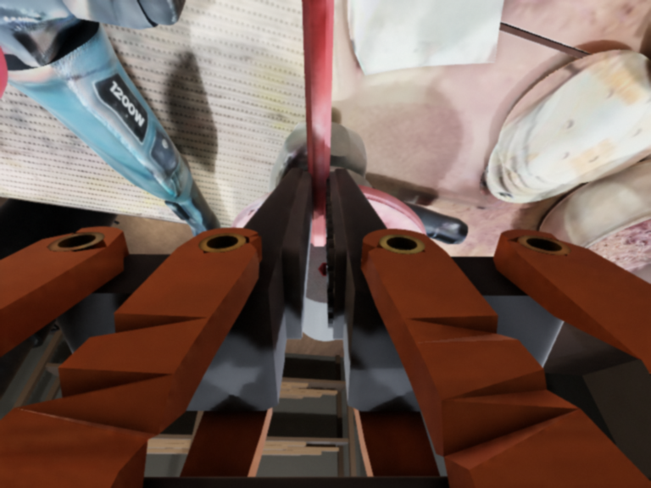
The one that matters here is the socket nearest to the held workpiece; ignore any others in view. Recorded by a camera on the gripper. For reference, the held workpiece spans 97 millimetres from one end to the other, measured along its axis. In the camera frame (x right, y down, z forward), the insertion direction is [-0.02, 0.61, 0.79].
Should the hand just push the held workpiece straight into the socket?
Not yet. Tilt the held workpiece's rear end 5.8° closer to the camera, pivoting on its leading end. Shift the held workpiece 4 mm right and 7 mm farther from the camera. Then push it straight in.
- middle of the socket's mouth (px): [327, 269]
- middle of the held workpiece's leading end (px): [319, 240]
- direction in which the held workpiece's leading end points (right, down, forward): [-0.01, 0.69, 0.72]
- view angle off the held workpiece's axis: 44.4°
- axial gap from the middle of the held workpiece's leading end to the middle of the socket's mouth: 33 mm
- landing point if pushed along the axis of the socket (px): [319, 281]
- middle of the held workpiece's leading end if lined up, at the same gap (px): [329, 228]
